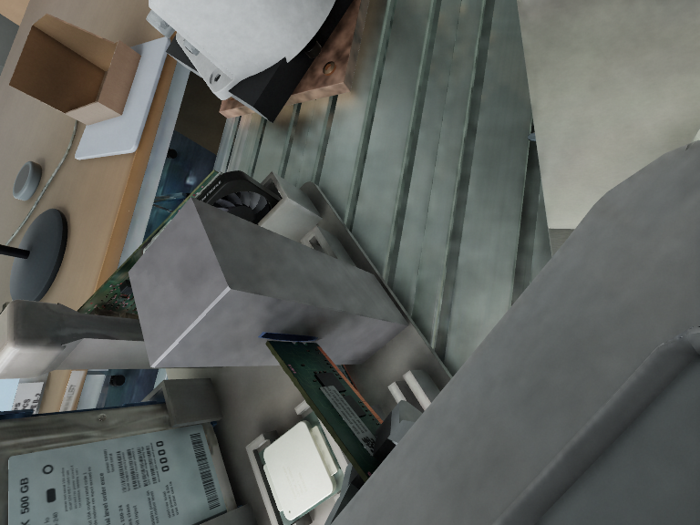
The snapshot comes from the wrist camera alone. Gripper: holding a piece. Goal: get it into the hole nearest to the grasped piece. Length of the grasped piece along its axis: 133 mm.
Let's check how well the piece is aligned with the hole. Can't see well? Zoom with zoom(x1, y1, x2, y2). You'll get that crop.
zoom(160, 305, 380, 525)
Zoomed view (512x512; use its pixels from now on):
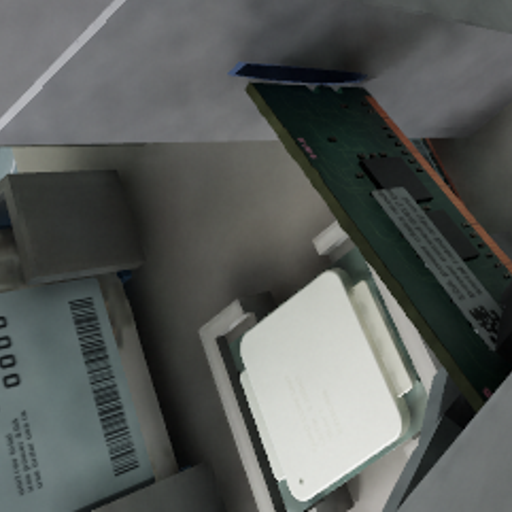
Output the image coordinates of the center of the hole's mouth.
x=303, y=75
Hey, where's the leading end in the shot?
x=309, y=87
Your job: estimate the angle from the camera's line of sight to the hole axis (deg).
66
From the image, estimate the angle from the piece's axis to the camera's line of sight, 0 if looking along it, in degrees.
59
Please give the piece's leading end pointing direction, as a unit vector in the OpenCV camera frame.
[-0.62, -0.55, 0.56]
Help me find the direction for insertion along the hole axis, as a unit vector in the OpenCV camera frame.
[-0.48, -0.72, 0.50]
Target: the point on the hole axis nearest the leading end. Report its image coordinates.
x=305, y=80
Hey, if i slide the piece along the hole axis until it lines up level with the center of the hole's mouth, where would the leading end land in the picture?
x=307, y=83
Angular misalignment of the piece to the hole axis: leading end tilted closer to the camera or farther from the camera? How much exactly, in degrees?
8 degrees farther
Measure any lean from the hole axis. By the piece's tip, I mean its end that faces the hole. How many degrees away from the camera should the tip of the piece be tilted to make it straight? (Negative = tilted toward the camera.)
-8°
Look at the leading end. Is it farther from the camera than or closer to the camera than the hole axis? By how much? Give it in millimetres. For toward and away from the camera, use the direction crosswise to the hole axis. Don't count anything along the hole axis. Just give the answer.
4 mm farther
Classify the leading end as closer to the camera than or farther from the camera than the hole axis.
farther
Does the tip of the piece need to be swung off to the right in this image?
Yes.
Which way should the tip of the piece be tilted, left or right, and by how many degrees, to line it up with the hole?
Right, 10 degrees
